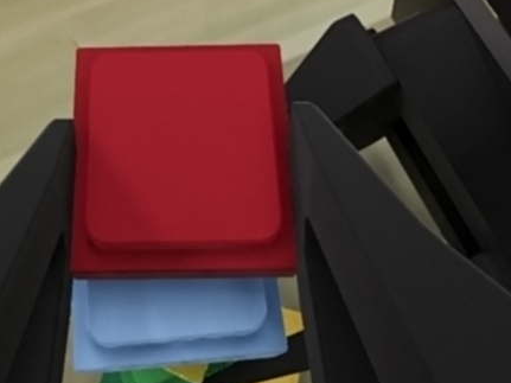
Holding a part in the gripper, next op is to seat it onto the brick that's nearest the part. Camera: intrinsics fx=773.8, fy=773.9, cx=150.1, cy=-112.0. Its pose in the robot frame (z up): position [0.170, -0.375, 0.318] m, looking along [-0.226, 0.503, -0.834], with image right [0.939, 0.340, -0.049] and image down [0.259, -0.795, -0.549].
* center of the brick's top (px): (170, 239)
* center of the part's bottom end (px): (180, 165)
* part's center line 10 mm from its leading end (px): (180, 148)
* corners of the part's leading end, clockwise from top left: (82, 68), (274, 64), (295, 278), (73, 281)
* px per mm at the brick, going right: 6.6
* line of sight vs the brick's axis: 9°
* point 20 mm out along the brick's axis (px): (165, 213)
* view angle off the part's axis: 13°
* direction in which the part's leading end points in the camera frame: [0.03, 0.54, 0.84]

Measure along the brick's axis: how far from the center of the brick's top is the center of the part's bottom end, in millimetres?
Can't tell exactly when looking along the axis: about 0 to 14 mm. A side view would help.
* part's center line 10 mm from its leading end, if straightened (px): (179, 147)
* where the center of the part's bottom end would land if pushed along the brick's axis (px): (181, 171)

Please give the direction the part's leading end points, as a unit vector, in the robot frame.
[-0.02, 0.00, -1.00]

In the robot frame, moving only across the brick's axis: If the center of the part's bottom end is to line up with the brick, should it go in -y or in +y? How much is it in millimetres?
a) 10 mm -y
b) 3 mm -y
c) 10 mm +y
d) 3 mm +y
a

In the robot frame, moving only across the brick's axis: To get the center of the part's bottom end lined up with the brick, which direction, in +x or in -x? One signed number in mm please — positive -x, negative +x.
-2

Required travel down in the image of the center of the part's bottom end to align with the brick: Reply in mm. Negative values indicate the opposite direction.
10

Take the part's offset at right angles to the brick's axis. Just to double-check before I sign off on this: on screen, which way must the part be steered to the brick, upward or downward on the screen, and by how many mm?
Downward, 10 mm

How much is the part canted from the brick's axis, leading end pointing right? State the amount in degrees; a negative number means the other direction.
-1

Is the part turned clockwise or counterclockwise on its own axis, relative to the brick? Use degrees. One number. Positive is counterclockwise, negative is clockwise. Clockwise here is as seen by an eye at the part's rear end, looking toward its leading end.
-4

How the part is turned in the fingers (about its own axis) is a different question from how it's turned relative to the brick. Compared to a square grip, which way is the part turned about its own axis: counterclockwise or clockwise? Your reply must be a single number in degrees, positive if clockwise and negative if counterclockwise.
-1

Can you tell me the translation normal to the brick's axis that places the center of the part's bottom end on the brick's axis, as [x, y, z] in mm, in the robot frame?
[1.6, -10.0, 0.0]
